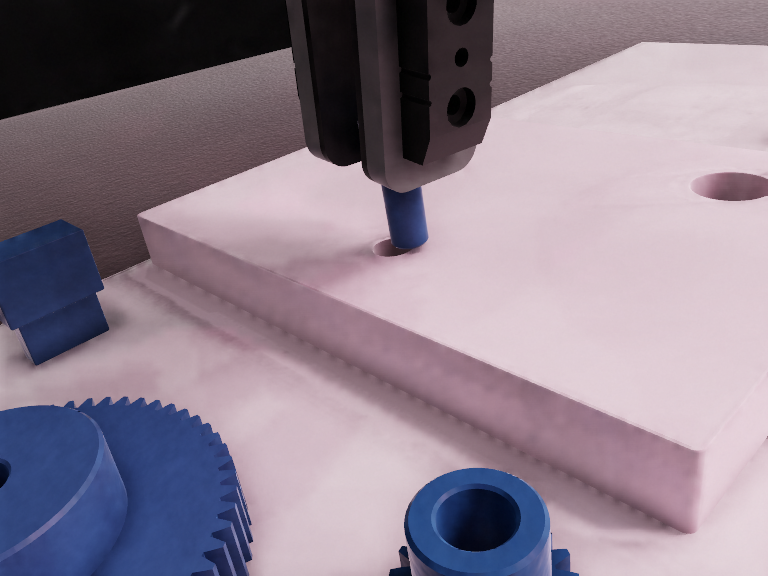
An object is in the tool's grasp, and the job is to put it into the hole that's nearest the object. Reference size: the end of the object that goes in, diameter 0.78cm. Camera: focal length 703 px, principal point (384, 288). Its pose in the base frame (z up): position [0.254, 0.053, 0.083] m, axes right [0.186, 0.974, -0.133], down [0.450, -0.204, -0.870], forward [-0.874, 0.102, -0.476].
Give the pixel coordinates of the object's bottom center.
(410, 241)
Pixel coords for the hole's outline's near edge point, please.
(394, 255)
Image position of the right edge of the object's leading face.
(429, 238)
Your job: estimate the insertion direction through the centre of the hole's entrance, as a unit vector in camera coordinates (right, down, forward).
[0.13, 0.87, 0.48]
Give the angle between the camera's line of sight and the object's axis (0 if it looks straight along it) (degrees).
63.3 deg
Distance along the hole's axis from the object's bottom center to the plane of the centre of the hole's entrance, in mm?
1.2 mm
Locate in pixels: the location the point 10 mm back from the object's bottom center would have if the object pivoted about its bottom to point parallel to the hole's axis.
(404, 195)
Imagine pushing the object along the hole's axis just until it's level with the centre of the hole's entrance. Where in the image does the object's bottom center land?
(410, 246)
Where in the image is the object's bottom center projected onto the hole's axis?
(392, 241)
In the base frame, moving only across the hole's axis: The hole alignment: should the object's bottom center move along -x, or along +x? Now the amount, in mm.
-x, 1.7 mm
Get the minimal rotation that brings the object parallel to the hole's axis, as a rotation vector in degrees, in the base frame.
[-2, -1, 0]
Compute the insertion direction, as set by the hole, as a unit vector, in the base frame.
[0.00, 0.00, -1.00]
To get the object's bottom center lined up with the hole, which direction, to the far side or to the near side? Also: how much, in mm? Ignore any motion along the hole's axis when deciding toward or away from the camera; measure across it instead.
far side, 1.2 mm
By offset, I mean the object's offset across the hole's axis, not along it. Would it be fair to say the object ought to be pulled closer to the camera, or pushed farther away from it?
pushed
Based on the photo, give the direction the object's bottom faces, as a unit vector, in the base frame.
[-0.02, 0.03, -1.00]
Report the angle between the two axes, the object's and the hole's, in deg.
2.4 deg
